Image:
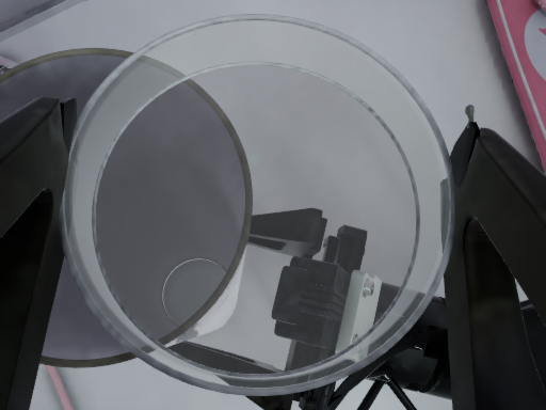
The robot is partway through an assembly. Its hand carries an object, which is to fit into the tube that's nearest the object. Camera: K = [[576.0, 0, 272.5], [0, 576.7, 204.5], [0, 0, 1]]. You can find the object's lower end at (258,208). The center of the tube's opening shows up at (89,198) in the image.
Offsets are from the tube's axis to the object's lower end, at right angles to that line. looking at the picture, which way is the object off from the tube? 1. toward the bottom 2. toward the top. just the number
1
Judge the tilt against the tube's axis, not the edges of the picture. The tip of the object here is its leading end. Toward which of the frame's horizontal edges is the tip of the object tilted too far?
Toward the bottom edge
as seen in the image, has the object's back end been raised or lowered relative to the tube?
it's been raised.
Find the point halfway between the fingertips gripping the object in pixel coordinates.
(264,144)
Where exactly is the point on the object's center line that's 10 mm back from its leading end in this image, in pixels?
(260,191)
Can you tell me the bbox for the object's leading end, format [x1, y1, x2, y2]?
[92, 63, 419, 378]
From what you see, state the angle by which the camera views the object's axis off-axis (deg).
16.4
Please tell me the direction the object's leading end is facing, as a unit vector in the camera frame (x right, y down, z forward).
[-0.06, 0.28, 0.96]
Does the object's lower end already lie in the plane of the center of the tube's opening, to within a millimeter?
No
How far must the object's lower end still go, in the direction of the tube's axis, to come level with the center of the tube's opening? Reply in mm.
8.1 mm
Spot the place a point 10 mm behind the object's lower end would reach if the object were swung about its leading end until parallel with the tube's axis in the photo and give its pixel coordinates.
(260,196)
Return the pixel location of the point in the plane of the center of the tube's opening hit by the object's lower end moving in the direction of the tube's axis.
(256,215)
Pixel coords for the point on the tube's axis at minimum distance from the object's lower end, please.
(78,189)
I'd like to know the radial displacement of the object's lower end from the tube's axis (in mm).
33.5
